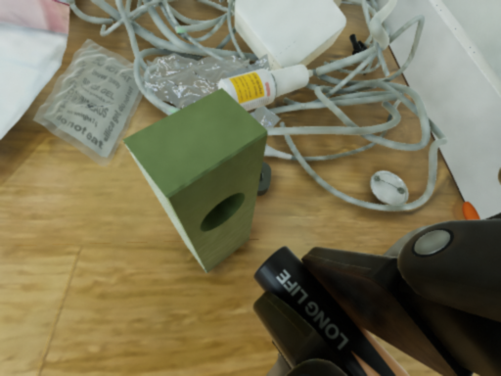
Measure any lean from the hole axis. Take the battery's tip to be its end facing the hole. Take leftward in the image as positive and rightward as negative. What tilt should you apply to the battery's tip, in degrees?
-2°
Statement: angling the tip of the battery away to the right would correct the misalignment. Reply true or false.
true
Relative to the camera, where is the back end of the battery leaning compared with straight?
Toward the camera
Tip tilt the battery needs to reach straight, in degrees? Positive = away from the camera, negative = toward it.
-3°
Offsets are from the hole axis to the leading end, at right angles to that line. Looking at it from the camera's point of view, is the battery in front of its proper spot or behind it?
front
